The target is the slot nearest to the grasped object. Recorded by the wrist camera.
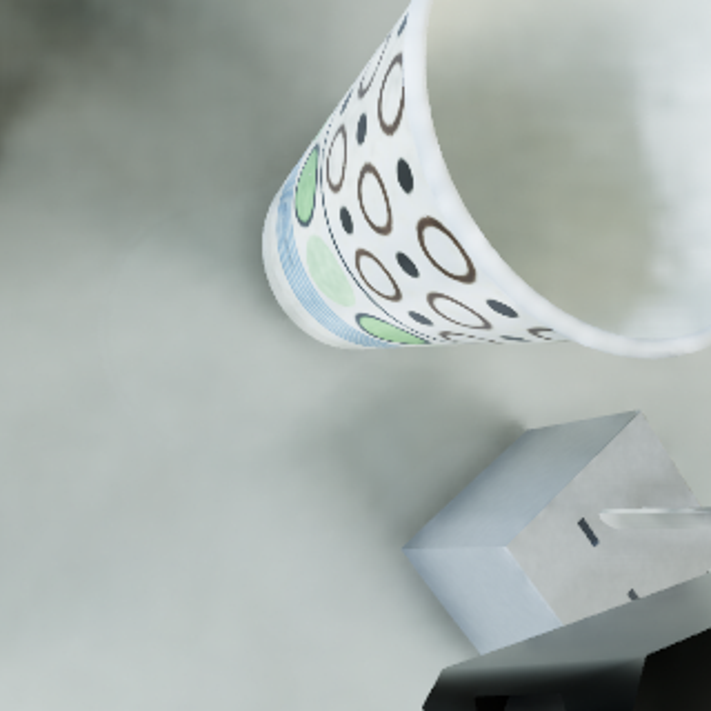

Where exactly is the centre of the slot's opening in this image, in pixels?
[588, 532]
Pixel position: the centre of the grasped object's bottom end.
[604, 519]
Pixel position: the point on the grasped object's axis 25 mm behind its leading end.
[680, 518]
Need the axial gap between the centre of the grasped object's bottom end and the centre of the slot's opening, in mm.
5.9 mm
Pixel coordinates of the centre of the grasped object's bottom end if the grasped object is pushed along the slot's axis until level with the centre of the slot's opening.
[588, 520]
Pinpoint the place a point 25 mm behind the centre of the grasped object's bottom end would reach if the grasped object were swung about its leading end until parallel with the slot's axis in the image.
[678, 514]
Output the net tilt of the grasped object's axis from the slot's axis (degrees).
2.4°
